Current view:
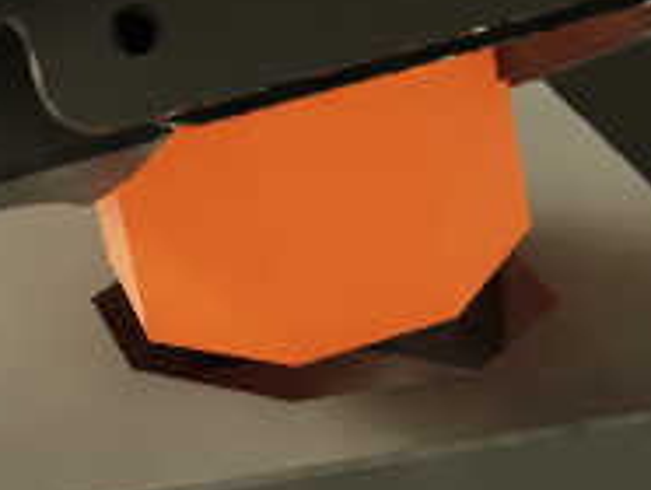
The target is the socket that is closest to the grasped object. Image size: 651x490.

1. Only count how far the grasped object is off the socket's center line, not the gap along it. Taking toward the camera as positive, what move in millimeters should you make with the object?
1.5 mm
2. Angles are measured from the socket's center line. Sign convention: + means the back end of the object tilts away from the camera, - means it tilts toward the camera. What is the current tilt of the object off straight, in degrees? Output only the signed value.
-8
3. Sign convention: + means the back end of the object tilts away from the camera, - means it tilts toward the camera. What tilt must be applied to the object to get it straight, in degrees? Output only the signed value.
+8
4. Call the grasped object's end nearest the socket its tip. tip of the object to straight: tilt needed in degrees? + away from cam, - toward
-8°
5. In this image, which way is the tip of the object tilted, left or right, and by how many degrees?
Right, 7 degrees
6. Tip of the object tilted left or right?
Right
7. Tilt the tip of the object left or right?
Left
